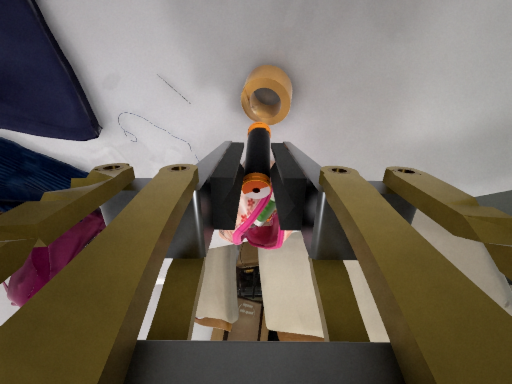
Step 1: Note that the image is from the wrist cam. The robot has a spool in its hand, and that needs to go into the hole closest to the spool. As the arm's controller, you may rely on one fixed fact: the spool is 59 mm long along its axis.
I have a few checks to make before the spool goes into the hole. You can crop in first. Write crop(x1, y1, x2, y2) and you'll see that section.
crop(190, 60, 350, 220)
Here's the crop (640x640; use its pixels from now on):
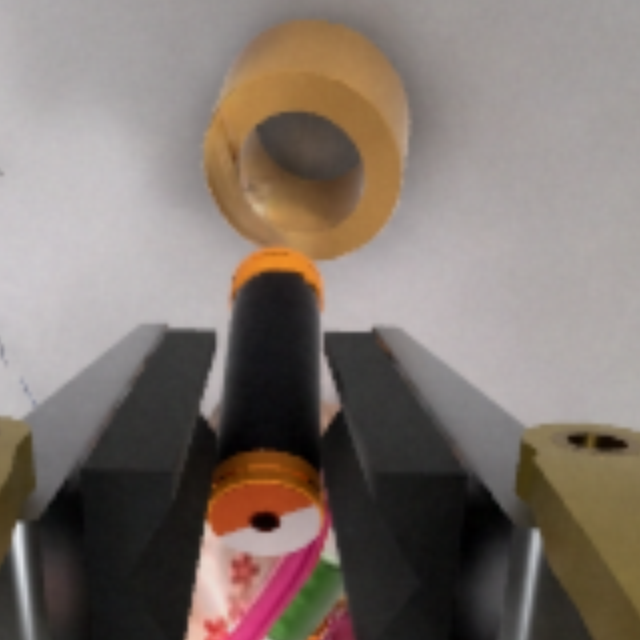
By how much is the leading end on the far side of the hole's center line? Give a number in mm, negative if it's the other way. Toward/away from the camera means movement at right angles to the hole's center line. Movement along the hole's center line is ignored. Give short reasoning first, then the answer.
Leading end at (277, 286), hole at (301, 175)
Gap along the axis ≈ 36.1 mm
Pushed straight in, it lands at (304, 176)
Its miss has a component of 0.3 px farther from the camera
Scale that way ≈ 4.19 px/mm
Offset = 0.3 / 4.19 = 0.1 mm
=> 0.1
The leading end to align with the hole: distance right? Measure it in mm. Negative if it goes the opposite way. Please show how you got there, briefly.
Leading end at (277, 286), hole at (301, 175)
Gap along the axis ≈ 36.1 mm
Pushed straight in, it lands at (304, 176)
Its miss has a component of 2.9 px right
Scale that way ≈ 4.65 px/mm
Offset = 2.9 / 4.65 = 0.6 mm
=> -0.6
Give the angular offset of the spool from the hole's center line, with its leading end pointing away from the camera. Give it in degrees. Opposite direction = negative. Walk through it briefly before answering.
Leading end at (277, 286)
50 mm back along its center line: (267, 479)
If it were straight, that would be at (226, 493)
The difference has a component of 20.2 px closer to the camera
At about 3.78 px/mm, that's 20.2 / 3.78 = 5.3 mm
Its tail end leans asin(5.3 / 50) = 6° that way, so its leading end points farther from the camera
=> 6
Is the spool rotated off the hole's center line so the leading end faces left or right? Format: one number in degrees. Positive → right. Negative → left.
-6
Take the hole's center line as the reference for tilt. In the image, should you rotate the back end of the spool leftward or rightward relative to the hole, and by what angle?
Leftward, 6°
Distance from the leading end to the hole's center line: 0.6 mm
